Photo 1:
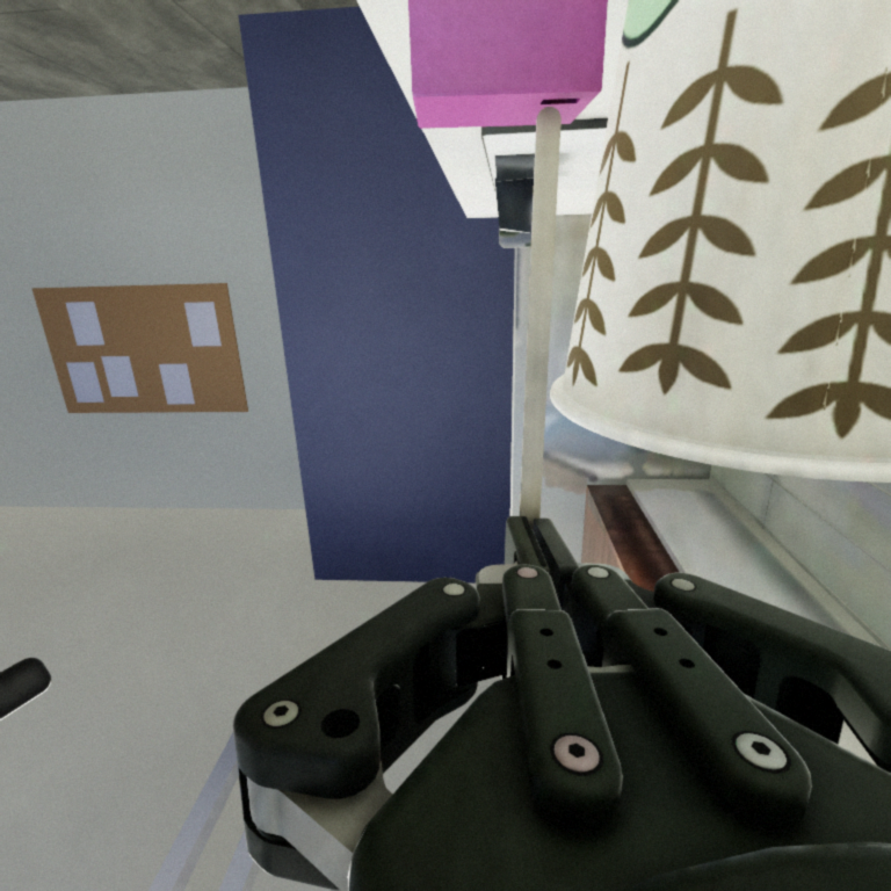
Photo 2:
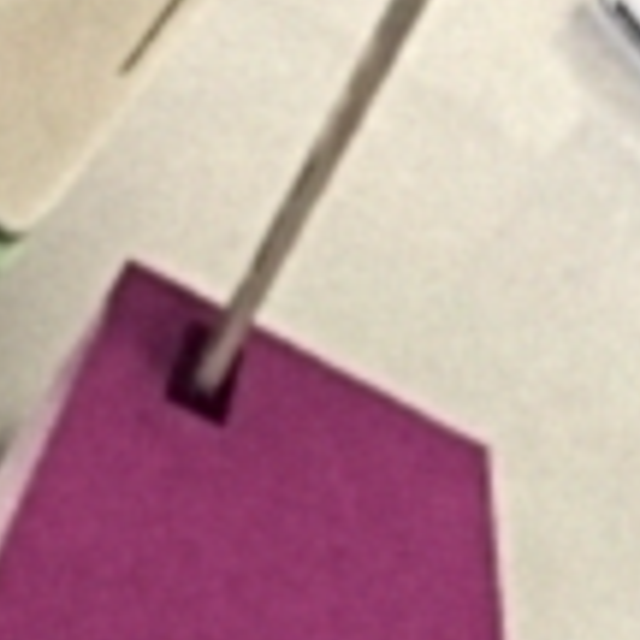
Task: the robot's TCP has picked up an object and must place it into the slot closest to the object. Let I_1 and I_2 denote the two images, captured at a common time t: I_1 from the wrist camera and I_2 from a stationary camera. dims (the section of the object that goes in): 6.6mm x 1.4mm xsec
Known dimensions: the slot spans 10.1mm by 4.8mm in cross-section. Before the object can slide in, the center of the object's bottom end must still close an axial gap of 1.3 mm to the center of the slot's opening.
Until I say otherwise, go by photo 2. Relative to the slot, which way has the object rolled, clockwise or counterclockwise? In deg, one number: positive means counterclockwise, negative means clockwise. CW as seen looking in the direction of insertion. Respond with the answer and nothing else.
-2
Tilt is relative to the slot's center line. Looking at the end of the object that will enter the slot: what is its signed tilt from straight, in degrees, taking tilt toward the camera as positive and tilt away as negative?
-3°
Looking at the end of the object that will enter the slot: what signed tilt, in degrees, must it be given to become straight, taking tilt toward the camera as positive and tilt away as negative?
3°
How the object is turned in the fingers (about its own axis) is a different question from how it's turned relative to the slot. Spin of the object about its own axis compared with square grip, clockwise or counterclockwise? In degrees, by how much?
1° clockwise
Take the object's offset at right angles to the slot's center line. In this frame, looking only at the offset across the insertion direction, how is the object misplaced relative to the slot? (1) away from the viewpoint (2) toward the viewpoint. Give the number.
2
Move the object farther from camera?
Yes
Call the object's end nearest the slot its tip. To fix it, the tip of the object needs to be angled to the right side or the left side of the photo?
It needs to be angled to the left side.
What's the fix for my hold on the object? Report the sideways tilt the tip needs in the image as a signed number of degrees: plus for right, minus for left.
-5°
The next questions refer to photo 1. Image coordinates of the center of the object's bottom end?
[549, 107]
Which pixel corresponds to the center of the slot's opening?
[560, 101]
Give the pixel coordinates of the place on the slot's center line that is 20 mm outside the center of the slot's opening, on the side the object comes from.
[556, 184]
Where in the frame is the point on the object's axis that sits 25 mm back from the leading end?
[544, 207]
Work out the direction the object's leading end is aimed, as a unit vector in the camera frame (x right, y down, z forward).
[0.01, -0.97, -0.25]
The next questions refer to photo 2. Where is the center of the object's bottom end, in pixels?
[203, 380]
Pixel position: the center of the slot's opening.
[205, 370]
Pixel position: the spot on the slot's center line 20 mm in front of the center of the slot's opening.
[350, 164]
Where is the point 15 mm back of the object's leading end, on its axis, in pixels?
[291, 216]
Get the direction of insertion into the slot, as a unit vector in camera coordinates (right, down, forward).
[-0.55, 0.72, 0.42]
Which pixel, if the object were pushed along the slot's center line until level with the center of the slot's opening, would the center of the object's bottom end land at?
[194, 393]
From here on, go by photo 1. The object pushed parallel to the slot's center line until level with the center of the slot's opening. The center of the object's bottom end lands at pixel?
[549, 101]
